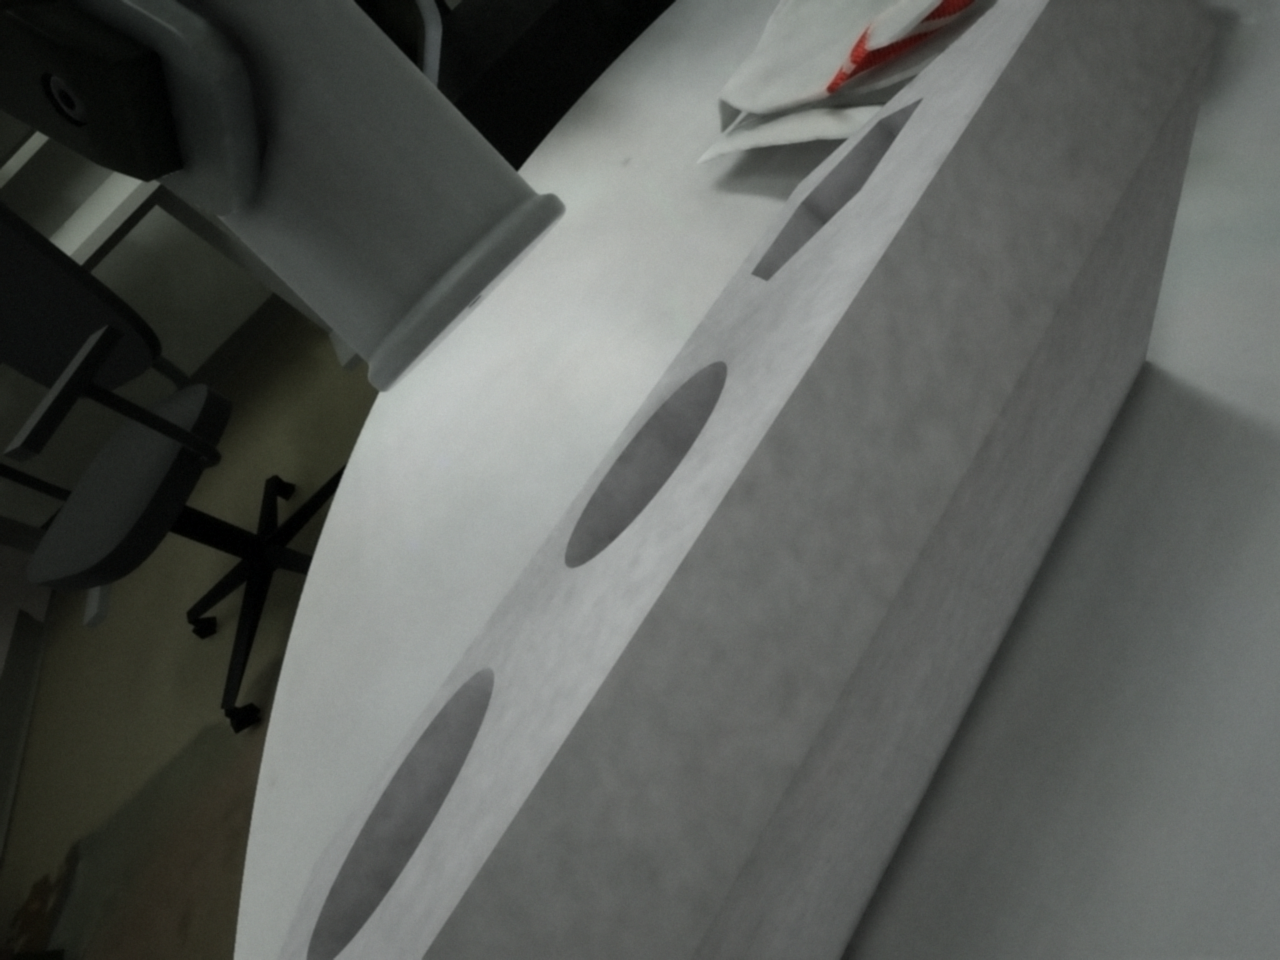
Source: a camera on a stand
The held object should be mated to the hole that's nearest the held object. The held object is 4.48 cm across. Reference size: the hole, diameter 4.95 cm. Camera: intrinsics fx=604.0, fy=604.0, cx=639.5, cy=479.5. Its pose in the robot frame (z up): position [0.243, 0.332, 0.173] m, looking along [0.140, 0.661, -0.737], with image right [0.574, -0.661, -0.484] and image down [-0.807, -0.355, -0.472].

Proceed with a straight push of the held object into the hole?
No. Swing the held object's rear end 8 degrees down in the image and 8 degrees away from the camera, pivoting on its leading end. Move the held object 0.44 cm down in the image and 0.38 cm away from the camera. Then slide it straight in.

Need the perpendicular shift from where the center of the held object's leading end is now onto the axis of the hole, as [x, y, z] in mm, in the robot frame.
[-3.7, 3.7, -2.6]

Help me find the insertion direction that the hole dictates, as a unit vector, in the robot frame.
[0.00, -0.58, -0.82]

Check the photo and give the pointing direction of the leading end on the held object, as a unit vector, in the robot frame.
[-0.11, -0.43, -0.89]

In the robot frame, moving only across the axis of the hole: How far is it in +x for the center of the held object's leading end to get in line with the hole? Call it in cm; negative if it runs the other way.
-0.37
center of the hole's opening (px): (641, 461)
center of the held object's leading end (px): (478, 305)
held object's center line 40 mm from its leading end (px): (278, 101)
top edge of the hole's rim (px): (719, 361)
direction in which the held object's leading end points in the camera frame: [0.66, 0.66, 0.36]
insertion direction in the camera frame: [0.78, 0.59, 0.22]
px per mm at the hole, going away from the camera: 1.0
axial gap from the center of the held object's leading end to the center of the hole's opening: 4.09 cm
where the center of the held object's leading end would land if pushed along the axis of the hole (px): (658, 446)
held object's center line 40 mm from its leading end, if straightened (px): (269, 141)
